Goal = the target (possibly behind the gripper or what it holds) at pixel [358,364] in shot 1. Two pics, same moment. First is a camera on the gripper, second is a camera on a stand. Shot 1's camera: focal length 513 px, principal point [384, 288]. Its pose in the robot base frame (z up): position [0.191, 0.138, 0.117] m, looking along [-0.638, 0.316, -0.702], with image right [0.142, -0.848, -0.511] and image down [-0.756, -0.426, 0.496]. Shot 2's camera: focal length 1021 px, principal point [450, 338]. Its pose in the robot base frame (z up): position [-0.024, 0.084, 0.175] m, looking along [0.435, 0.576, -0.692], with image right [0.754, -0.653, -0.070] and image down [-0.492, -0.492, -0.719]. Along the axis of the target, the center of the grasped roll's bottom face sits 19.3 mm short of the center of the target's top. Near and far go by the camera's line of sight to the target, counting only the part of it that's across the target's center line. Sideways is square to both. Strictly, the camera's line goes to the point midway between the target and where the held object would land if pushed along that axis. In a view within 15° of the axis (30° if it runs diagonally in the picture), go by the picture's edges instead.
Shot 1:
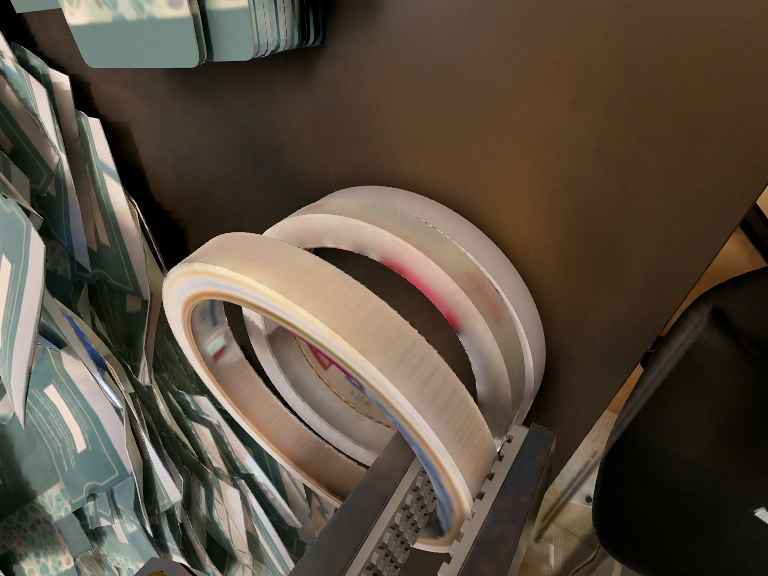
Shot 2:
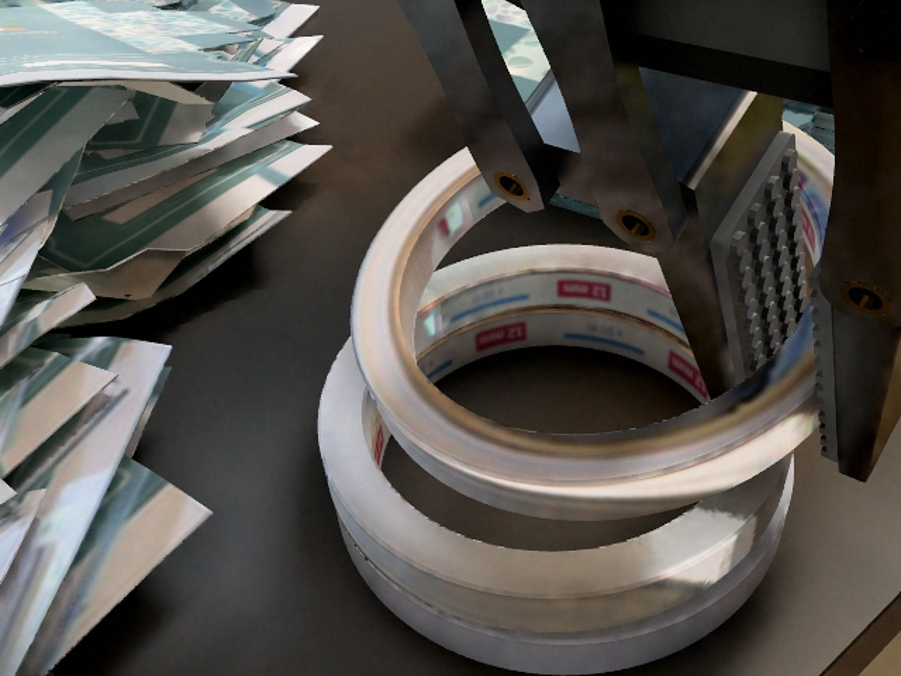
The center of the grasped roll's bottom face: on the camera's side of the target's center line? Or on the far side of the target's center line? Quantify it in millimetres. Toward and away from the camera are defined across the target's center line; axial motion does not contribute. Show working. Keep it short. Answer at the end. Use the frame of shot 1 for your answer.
Shot 1: leading end at [333, 387], target at [358, 364]
Shot 2: leading end at [607, 301], target at [553, 391]
Let g be the gap along the axis, d the offset away from shot 1's camera, and s the offset to the right in shot 1
s ≈ -0.7 mm
In shot 1 it looks 8.7 mm out along the axis: 0.8 g + 0.59 d = 8.7
In shot 2 it looks 10.2 mm across the axis (right is positive): -0.92 d + 0.4 s = 10.2
Solving: g = 19.3 mm, d = -11.4 mm
=> camera's side, 11.4 mm
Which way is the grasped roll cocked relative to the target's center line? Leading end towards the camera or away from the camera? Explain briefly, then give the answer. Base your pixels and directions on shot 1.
Leading end at [333, 387]
10 mm back along its center line: [307, 417]
If it were straight, that would be at [308, 414]
The difference has a component of 4.0 px away from the camera
At about 2.07 px/mm, that's 4.0 / 2.07 = 1.9 mm
Its tail end leans asin(1.9 / 10) = 11° that way, so its leading end points towards the camera
=> towards
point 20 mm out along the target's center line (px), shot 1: [317, 408]
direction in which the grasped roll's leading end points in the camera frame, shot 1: [0.56, -0.61, 0.55]
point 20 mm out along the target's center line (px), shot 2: [553, 317]
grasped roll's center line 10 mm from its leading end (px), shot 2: [600, 265]
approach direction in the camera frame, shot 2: [0.07, 0.72, 0.69]
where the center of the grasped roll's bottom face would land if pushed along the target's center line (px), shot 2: [603, 372]
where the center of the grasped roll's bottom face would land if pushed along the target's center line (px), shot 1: [372, 344]
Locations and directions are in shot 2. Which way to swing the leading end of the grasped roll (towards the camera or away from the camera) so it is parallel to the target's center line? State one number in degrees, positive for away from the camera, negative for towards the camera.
-6
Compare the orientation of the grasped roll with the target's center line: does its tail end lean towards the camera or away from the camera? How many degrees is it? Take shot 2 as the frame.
towards, 6 degrees
